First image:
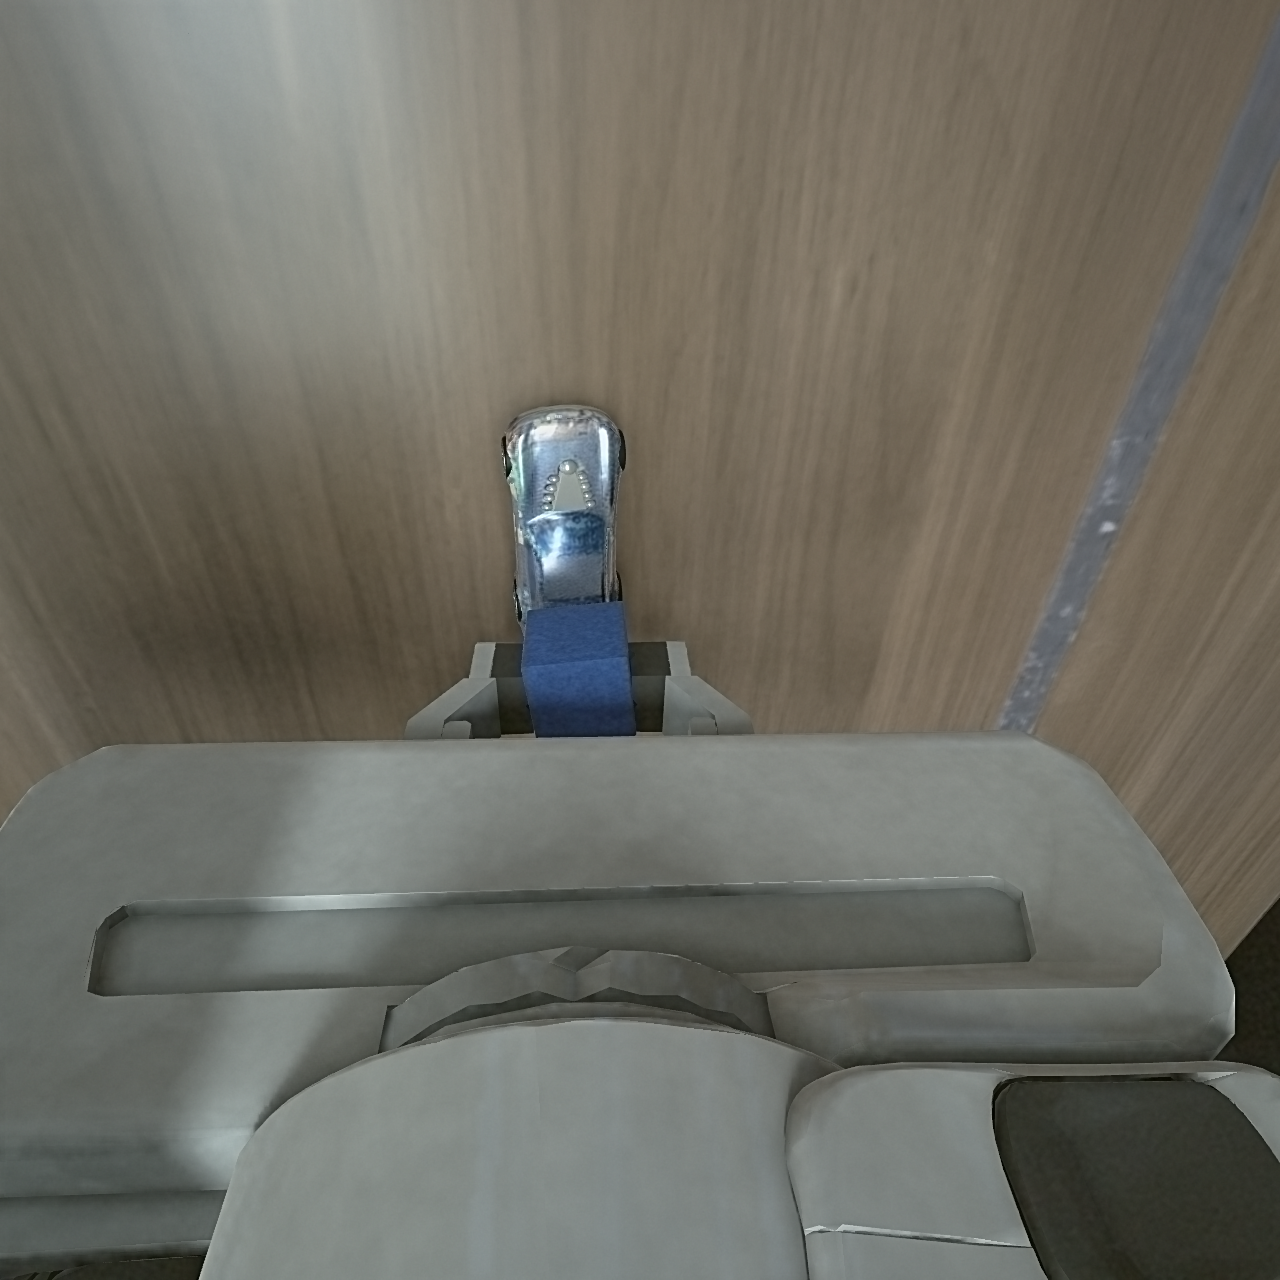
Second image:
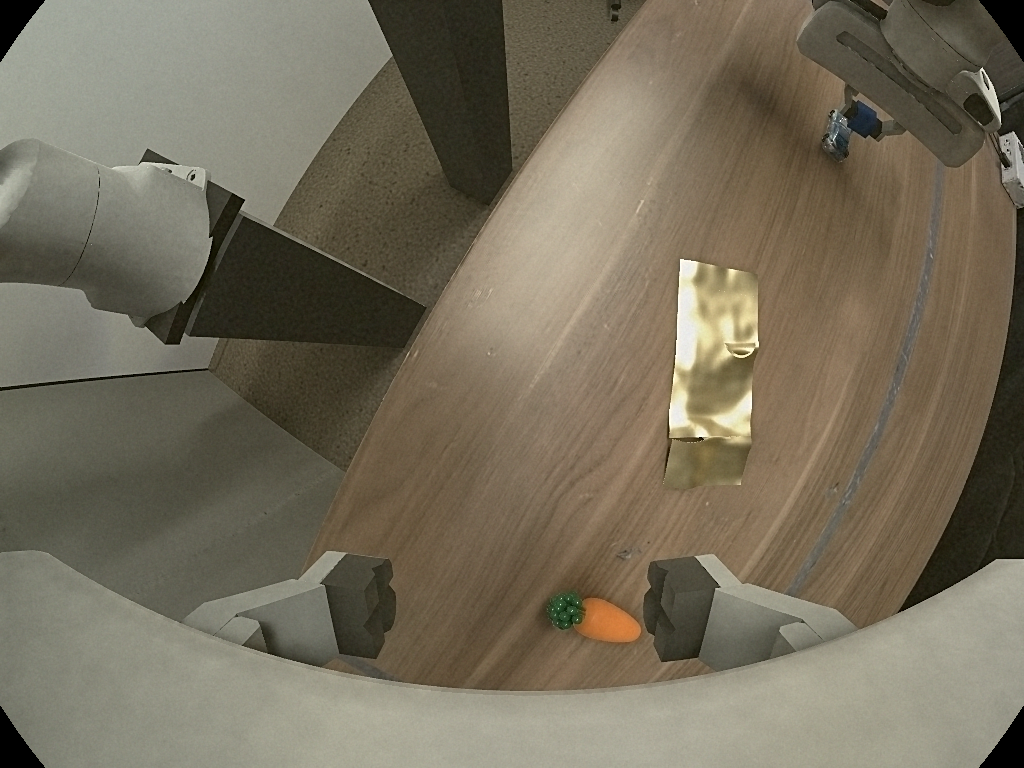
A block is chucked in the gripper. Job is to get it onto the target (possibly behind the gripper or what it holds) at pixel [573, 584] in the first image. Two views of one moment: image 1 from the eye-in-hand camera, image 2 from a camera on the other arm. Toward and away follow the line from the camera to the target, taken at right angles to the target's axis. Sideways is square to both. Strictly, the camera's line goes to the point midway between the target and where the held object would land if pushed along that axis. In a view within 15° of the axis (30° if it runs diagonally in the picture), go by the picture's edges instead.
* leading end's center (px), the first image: [581, 643]
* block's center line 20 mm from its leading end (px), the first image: [580, 691]
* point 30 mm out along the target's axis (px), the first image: [590, 645]
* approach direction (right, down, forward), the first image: [-0.22, -0.59, 0.78]
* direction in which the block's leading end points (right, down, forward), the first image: [-0.06, -0.58, 0.81]
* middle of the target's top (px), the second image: [844, 134]
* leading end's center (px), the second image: [856, 125]
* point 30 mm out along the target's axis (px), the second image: [860, 123]
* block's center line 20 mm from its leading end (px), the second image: [865, 115]
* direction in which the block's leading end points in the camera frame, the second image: [0.15, 0.04, 0.99]
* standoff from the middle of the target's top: 25.9 mm
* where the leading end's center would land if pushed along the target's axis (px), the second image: [842, 134]
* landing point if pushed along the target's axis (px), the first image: [566, 590]
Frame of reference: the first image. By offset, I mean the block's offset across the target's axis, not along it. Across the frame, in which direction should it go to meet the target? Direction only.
right
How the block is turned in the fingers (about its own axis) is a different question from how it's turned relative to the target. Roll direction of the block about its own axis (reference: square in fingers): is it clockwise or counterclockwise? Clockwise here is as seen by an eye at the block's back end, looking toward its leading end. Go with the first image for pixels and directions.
counterclockwise
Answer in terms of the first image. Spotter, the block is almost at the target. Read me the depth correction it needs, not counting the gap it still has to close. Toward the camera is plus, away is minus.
+1.6 mm
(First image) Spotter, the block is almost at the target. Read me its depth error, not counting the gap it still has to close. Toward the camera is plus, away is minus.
-1.6 mm
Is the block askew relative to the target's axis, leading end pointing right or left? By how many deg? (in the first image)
right, 9°
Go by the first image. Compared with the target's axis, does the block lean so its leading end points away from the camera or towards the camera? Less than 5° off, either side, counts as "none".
none
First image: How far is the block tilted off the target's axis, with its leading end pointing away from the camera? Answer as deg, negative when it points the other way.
3
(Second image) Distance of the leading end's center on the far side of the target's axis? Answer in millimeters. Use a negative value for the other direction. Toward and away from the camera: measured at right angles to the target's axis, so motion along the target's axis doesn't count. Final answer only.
-2.7
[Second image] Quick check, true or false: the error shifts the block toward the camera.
True
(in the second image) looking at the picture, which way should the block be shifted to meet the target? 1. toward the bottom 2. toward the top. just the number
1
